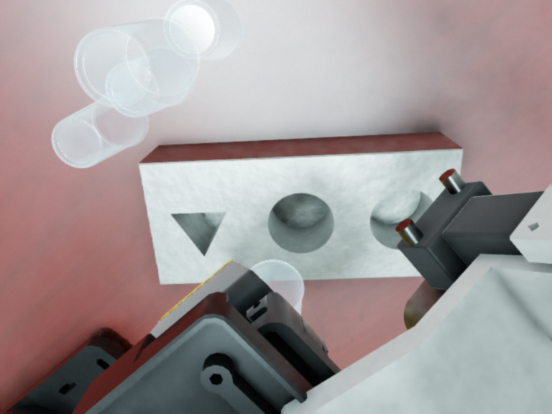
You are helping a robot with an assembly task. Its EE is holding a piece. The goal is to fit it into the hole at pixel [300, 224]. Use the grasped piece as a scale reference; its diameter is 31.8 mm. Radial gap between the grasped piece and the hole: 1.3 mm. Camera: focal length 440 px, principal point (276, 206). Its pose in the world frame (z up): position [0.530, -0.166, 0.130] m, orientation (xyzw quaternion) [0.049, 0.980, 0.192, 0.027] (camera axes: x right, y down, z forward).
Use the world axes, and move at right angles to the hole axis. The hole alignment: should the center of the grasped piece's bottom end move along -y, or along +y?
-y
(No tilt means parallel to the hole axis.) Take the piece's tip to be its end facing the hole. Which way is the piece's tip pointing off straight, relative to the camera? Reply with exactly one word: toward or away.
away
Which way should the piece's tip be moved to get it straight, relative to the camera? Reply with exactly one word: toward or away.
toward
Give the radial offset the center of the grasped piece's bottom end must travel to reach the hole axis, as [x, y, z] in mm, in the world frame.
[-16.9, -27.7, 0.0]
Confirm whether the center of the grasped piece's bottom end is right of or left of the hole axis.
Left
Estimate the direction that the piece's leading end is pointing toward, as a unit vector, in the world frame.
[0.02, 0.14, -0.99]
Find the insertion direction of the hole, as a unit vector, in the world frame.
[0.00, 0.00, -1.00]
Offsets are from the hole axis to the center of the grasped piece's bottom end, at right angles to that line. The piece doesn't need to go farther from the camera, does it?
No, it doesn't.
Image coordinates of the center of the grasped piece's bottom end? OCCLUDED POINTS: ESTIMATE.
(273, 288)
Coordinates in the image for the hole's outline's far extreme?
(299, 253)
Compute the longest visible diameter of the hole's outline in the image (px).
66
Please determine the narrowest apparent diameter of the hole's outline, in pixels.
60
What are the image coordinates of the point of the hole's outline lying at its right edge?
(334, 224)
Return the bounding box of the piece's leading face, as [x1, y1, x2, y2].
[242, 259, 304, 316]
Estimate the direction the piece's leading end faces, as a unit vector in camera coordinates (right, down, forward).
[0.03, -0.24, 0.97]
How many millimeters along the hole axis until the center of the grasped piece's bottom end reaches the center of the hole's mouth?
15.8 mm
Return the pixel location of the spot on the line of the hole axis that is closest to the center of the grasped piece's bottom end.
(301, 237)
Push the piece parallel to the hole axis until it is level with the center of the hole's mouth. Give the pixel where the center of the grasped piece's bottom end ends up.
(274, 272)
